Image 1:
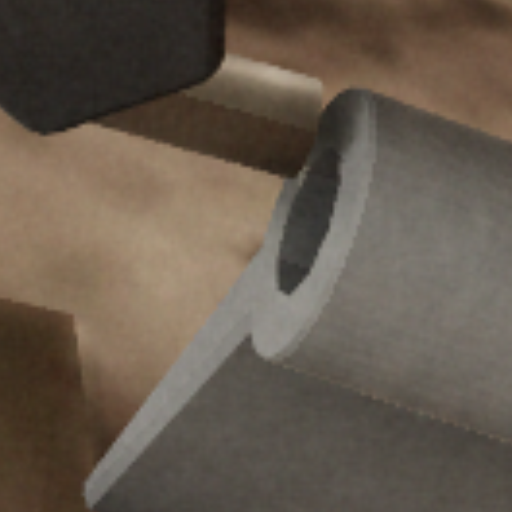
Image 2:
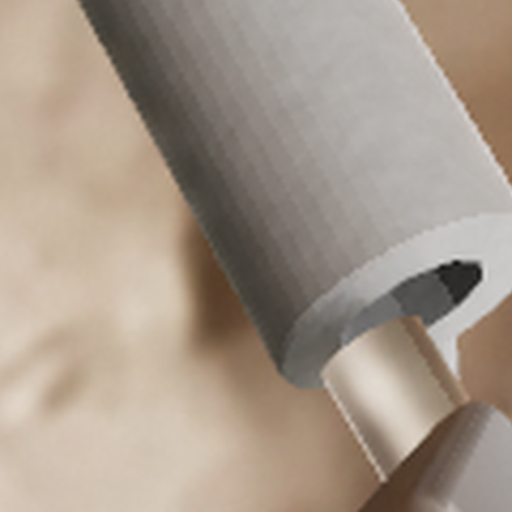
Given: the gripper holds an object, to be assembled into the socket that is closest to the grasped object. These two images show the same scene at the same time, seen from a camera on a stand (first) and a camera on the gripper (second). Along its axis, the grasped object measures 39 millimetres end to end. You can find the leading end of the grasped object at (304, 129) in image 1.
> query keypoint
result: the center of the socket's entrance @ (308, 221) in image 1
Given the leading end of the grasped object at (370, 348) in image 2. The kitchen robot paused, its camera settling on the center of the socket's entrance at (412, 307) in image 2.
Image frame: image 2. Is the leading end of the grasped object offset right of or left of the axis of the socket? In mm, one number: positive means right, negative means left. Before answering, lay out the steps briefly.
Leading end at (370, 348), socket at (412, 307)
Gap along the axis ≈ 2.8 mm
Pushed straight in, it lands at (351, 314)
Its miss has a component of 56.0 px left
Scale that way ≈ 14.3 px/mm
Offset = 56.0 / 14.3 = 3.9 mm
Answer: -3.9
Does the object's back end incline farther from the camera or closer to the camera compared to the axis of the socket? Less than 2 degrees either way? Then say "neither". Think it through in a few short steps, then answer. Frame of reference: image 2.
If it were straight, the object would be seen about 70° from end-on
It's seen about 74° from end-on
Its back end leans 74 - 70 = 4° farther from the camera, so its leading end points closer to the camera
Answer: Farther
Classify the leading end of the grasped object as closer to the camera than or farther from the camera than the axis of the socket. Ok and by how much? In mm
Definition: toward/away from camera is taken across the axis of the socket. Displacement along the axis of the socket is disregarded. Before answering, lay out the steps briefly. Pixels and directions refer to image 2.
Image 2: leading end at (370, 348), socket at (412, 307)
Image 1: leading end at (304, 129), socket at (308, 221)
Let g be the gap along the axis, d the offset away from image 2's camera, and s the offset to the right in image 2
s ≈ -3.9 mm
In image 2 it looks 1.0 mm out along the axis: 0.94 g + 0.34 d = 1.0
In image 1 it looks -6.2 mm across the axis (down is positive): 0.67 d + 0.74 s = -6.2
Solving: g = 2.9 mm, d = -4.9 mm
Answer: 4.9 mm closer
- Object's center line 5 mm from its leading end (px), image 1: (239, 110)
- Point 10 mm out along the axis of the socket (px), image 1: (181, 176)
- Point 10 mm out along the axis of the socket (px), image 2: (479, 425)
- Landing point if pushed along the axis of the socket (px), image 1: (339, 141)
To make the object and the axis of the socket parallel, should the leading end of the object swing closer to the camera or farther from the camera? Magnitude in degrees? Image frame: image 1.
1 degree farther
